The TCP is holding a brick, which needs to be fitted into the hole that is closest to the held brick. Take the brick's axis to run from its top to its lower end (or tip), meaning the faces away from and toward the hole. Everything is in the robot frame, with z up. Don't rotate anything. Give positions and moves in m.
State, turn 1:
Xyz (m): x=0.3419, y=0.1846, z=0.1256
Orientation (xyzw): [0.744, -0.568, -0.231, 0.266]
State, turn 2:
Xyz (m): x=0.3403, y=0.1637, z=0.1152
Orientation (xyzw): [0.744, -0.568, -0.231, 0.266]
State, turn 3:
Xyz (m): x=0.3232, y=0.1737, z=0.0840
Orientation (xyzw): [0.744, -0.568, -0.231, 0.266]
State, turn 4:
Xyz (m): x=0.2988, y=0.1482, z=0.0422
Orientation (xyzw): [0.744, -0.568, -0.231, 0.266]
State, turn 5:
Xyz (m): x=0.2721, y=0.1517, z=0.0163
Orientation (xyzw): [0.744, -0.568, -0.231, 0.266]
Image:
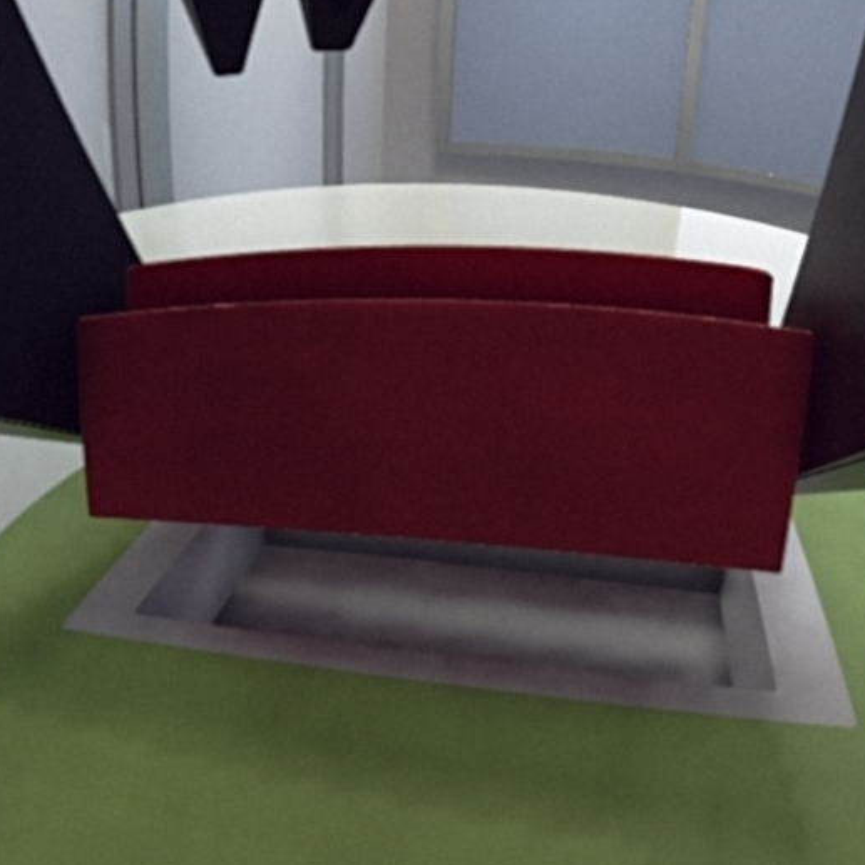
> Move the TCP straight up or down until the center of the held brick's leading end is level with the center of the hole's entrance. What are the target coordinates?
x=0.2721, y=0.1517, z=0.0084

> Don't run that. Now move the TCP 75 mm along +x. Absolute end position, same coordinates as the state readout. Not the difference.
x=0.3471, y=0.1517, z=0.0163

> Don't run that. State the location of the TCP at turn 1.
x=0.3419, y=0.1846, z=0.1256
